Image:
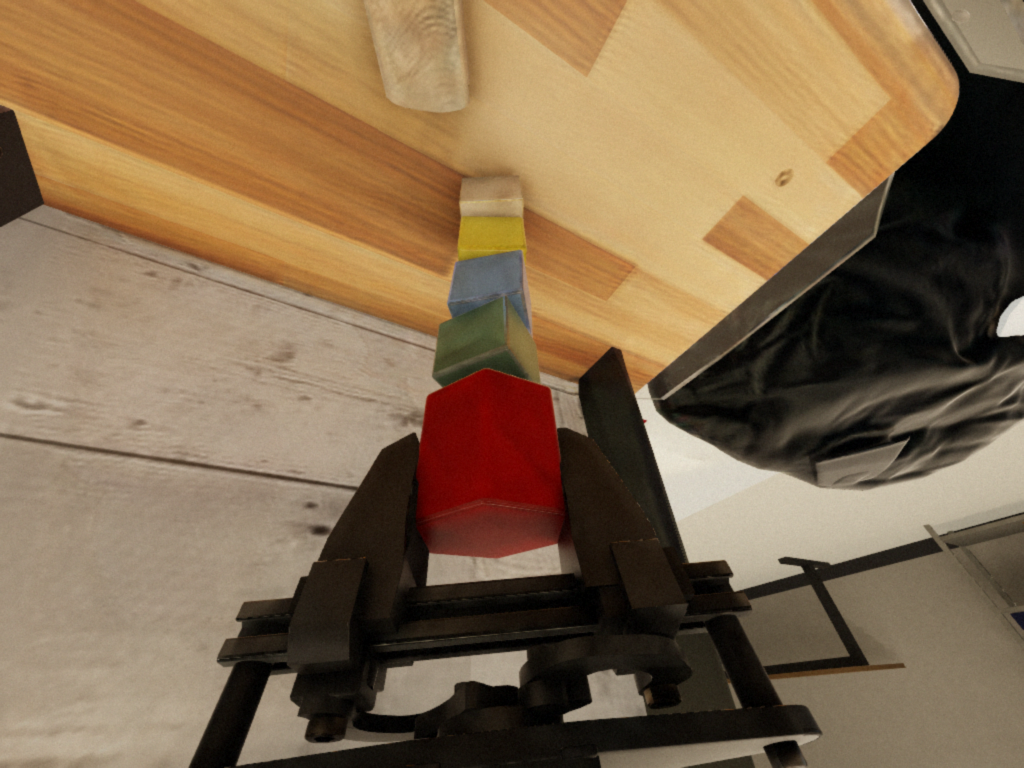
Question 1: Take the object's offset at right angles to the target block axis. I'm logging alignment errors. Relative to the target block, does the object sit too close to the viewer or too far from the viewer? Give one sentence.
It sits too close to the viewer.
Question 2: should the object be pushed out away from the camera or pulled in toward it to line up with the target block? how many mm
pushed out away from the camera, 2.8 mm
